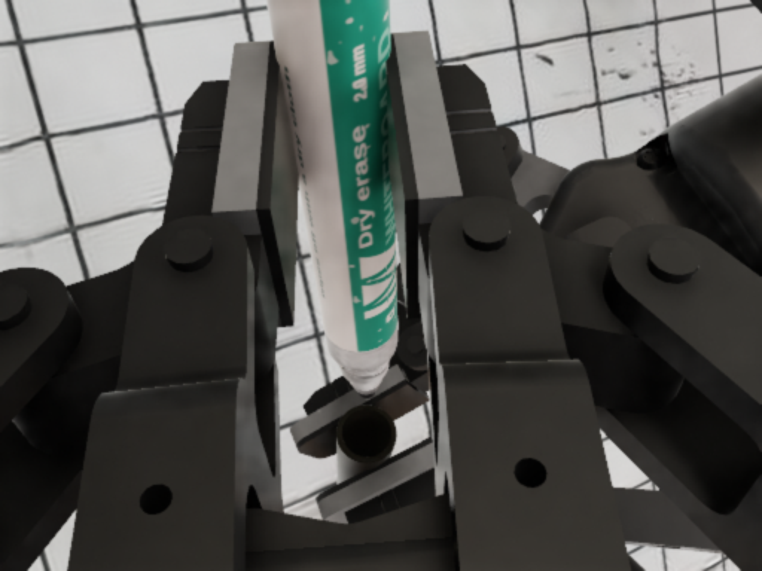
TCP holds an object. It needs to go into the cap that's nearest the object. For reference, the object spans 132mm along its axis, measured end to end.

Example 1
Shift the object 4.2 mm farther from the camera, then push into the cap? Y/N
No. That move goes the wrong way. Swing the object's back end 6° right and 3° closer to the camera, pivoting on its leading end. Shift the object 4.2 mm closer to the camera. Then push it straight in.
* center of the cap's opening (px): (366, 432)
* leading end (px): (367, 397)
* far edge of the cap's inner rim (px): (370, 409)
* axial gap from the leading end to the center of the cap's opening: 13.7 mm
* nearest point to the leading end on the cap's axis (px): (369, 413)
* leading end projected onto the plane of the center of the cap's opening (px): (364, 417)
